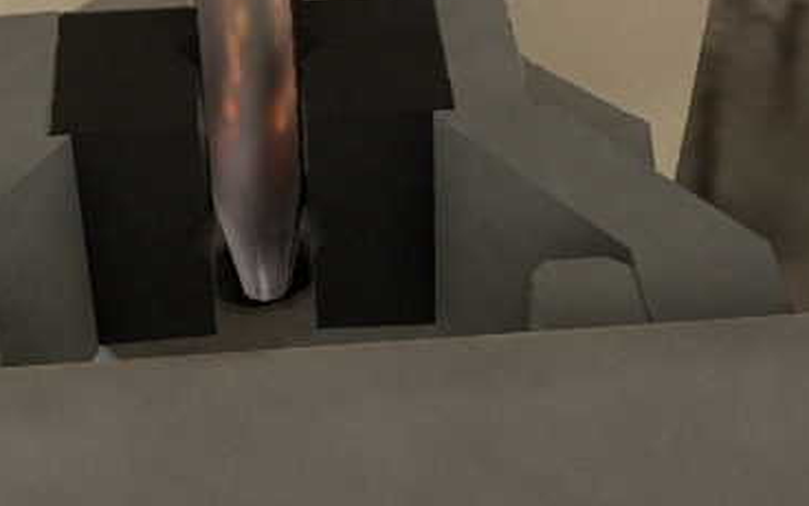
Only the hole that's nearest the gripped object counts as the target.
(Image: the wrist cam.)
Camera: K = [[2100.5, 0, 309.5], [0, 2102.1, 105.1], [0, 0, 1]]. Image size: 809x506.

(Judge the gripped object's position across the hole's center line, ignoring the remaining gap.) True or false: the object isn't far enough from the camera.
True

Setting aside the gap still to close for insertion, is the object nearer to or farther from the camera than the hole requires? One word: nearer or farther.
nearer

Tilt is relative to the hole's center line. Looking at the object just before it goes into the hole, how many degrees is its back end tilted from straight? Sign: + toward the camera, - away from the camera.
-3°

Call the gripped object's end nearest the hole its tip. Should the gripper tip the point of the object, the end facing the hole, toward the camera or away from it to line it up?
Away from it

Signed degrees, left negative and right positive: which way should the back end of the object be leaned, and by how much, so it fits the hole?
-9°

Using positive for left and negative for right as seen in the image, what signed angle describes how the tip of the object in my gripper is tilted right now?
9°
